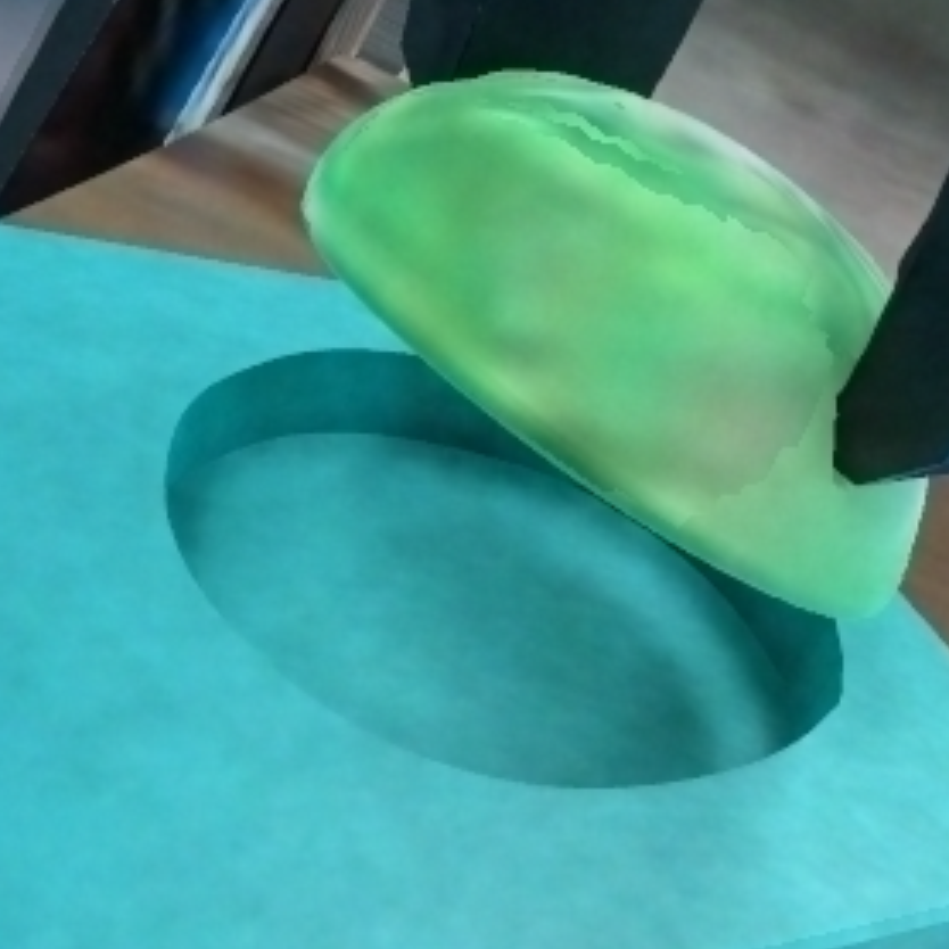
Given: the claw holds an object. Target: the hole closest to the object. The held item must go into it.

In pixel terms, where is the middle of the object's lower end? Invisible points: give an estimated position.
[586, 418]

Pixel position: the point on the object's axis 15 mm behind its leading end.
[686, 286]

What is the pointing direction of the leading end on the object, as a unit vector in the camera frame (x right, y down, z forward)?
[-0.61, 0.79, 0.03]

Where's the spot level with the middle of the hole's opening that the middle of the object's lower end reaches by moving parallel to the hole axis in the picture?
[527, 543]

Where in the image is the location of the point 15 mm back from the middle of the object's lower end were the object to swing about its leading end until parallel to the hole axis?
[652, 276]

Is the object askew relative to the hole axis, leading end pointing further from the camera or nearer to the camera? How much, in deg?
17 degrees nearer

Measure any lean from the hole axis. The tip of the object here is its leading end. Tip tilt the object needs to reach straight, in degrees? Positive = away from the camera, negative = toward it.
+17°

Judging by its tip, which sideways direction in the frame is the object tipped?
Left
